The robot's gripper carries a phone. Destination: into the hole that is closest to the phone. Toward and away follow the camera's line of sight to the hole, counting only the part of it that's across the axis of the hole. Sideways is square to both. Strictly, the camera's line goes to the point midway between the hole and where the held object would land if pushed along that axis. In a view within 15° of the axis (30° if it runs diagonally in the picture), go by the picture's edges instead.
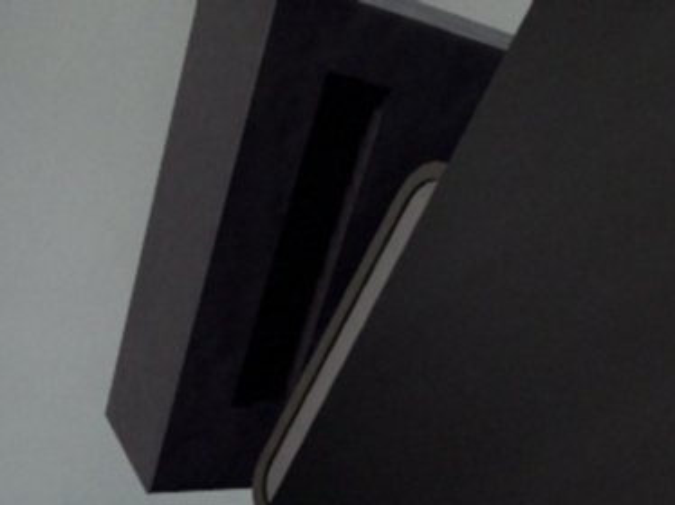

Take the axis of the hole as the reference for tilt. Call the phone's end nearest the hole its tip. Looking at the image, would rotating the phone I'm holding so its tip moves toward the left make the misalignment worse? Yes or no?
Yes

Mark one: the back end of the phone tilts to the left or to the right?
right

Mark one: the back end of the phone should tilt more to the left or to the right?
left

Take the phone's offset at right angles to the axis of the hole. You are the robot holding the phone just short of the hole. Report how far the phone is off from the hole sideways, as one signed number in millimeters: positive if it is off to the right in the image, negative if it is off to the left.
-4.4 mm

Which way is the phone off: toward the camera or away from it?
Toward the camera, 5.5 mm.

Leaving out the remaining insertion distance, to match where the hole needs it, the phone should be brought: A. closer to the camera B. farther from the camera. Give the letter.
B

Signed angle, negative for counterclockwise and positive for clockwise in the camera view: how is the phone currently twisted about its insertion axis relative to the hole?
14°

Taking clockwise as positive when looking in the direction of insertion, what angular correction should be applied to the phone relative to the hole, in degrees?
-14°

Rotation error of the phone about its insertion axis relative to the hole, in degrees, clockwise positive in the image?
+14
